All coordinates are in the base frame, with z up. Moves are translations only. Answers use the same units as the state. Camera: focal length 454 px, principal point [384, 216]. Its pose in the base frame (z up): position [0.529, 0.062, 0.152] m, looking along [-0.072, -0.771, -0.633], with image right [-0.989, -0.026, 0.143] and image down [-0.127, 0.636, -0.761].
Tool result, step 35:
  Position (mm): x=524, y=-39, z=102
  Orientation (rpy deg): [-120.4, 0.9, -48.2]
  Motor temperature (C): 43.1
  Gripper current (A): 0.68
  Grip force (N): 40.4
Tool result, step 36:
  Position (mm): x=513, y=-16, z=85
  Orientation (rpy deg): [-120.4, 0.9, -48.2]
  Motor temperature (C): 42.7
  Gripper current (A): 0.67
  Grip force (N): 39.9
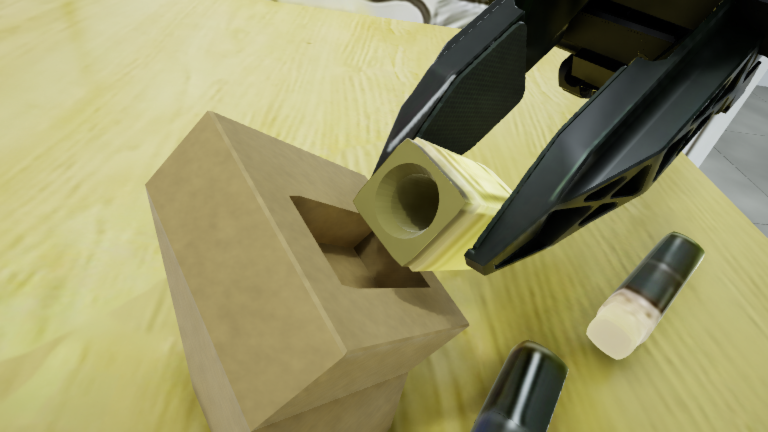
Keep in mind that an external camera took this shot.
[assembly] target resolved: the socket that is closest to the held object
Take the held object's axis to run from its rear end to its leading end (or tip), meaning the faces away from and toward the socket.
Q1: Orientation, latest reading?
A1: [-120.4, 0.9, -48.2]
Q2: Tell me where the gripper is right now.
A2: x=513, y=-16, z=85
